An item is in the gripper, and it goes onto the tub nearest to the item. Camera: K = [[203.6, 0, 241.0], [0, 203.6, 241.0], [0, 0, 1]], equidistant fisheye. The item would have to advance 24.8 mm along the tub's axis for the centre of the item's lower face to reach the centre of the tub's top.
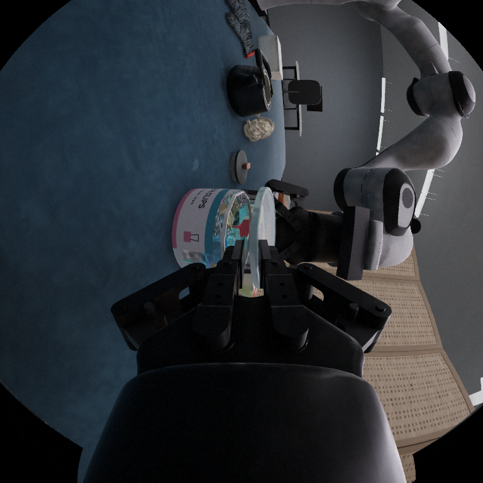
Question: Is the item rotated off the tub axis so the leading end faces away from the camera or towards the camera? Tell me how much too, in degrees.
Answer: 0.3 degrees away
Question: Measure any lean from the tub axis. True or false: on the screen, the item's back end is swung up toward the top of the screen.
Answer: True
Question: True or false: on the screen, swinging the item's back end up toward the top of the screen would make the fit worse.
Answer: True
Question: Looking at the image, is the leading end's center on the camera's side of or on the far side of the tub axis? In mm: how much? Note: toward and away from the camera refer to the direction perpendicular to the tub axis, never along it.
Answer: Unclear from this view: somewhere between 16.0 mm to the camera's side and 0.0 mm. A closer look or another angle would help.
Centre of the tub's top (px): (241, 236)
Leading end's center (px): (262, 237)
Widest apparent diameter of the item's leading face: 102 px
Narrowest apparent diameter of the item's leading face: 21 px
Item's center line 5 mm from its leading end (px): (267, 238)
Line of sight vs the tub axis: 72.9 degrees
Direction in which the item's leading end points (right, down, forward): [-0.95, -0.05, 0.30]
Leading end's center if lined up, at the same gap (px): (263, 238)
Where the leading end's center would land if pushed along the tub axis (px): (239, 235)
